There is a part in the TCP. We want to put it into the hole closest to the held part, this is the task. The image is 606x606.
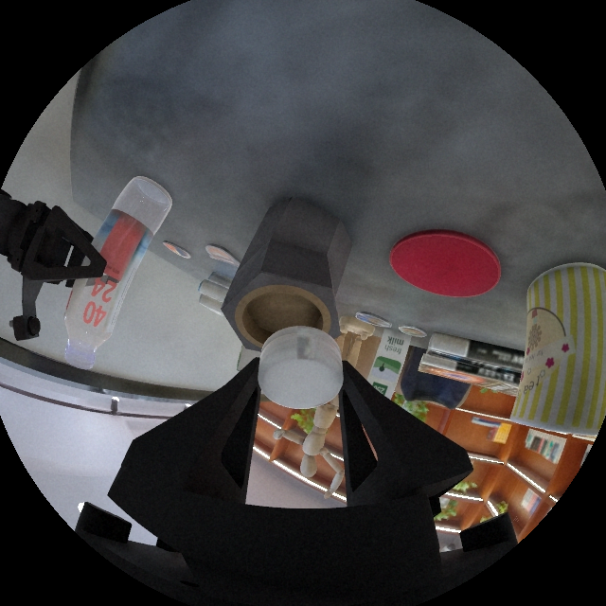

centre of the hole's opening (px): (282, 324)
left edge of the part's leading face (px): (261, 354)
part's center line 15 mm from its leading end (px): (300, 378)
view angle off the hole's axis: 46 deg
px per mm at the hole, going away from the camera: 1.2
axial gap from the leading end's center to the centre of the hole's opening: 18.0 mm
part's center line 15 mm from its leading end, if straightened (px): (300, 382)
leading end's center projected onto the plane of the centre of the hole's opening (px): (301, 332)
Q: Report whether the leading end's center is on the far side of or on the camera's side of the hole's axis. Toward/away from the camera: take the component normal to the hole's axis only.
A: far side
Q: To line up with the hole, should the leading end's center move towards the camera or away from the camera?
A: towards
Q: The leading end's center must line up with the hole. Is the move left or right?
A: left
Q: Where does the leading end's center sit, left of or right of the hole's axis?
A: right
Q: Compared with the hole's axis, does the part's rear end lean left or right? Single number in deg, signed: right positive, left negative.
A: -1
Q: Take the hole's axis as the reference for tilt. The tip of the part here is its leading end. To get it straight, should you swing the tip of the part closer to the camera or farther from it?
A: closer
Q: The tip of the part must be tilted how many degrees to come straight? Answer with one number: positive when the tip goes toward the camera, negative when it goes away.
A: +14°
